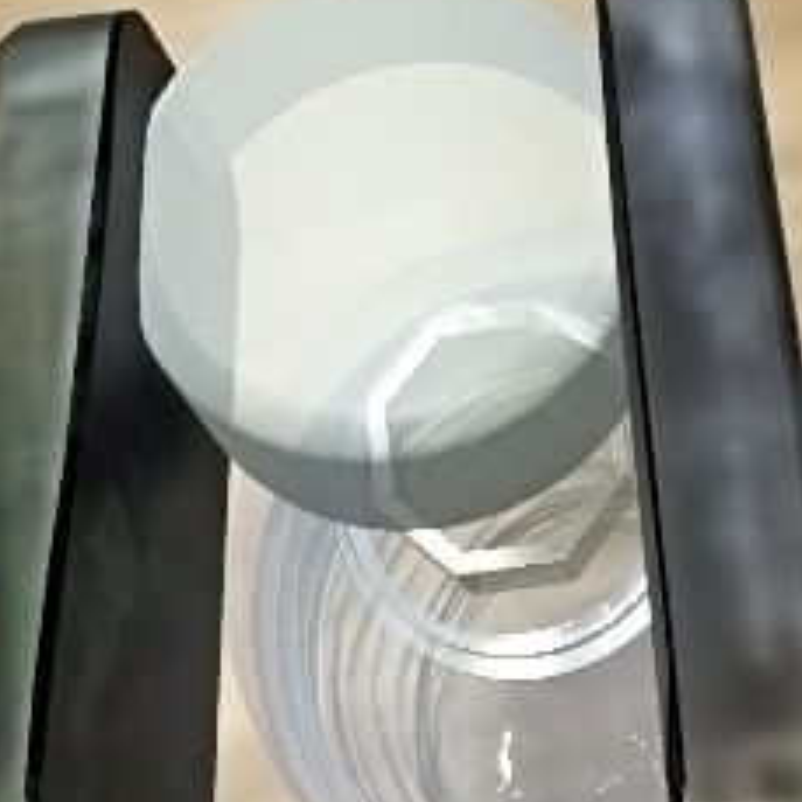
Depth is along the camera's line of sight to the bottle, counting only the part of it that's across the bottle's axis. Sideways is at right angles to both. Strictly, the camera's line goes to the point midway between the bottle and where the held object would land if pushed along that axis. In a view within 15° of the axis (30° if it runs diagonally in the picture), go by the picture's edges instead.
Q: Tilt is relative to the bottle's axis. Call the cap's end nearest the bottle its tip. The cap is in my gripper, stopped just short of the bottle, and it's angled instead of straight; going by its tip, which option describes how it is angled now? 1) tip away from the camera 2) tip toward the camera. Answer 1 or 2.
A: 2
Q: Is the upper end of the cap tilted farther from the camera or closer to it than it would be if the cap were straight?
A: farther
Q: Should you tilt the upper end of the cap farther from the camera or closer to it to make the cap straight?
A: closer
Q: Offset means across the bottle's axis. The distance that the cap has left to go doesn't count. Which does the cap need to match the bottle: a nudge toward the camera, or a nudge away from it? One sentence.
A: It needs a nudge away from the camera.
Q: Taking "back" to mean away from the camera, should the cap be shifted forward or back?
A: back
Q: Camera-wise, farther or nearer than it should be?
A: Nearer
